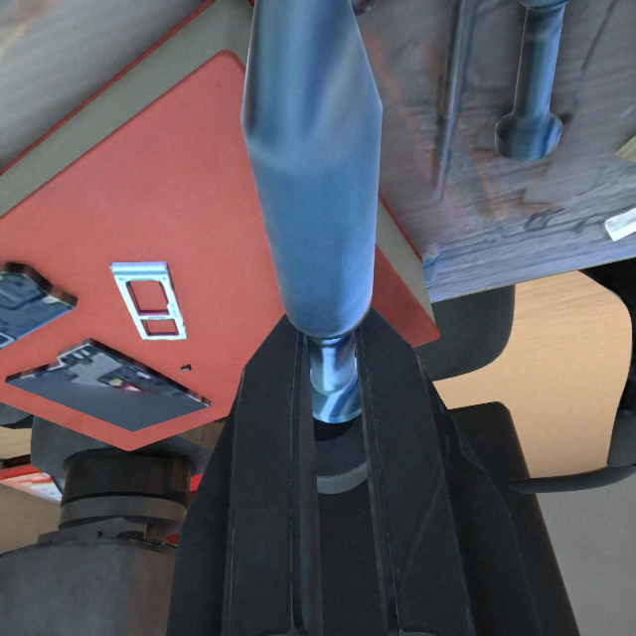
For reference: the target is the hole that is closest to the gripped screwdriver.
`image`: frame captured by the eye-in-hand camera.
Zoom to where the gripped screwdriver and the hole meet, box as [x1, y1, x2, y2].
[170, 210, 450, 490]
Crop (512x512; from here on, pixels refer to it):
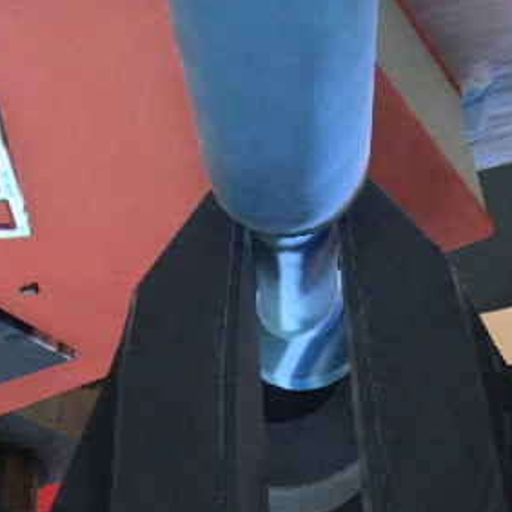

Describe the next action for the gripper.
Swing the gripped screwdriver's tail end 6° down in the image, pivoting on its leading end. Move the gripped screwdriver 3.3 mm left and 2.6 mm down in the image. Then slide it straight in.

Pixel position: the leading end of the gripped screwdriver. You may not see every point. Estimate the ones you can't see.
(300, 324)

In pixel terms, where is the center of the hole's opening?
(275, 349)

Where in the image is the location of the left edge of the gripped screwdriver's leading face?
(232, 324)

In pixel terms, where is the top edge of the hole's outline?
(275, 278)

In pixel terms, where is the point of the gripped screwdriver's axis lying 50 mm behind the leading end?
(288, 88)

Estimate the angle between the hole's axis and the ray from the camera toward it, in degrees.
14°

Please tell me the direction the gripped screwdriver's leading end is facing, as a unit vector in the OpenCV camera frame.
[0.05, 0.49, 0.87]

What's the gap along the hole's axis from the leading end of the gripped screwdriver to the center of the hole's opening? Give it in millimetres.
Can't tell exactly from nearly end-on: roughly 0 to 11 mm. A look from the side would settle it.

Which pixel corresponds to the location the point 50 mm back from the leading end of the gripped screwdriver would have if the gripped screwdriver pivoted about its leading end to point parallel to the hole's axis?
(282, 150)

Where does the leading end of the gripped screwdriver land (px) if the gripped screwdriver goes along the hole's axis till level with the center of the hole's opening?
(301, 328)

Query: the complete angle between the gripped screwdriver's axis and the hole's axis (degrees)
6°
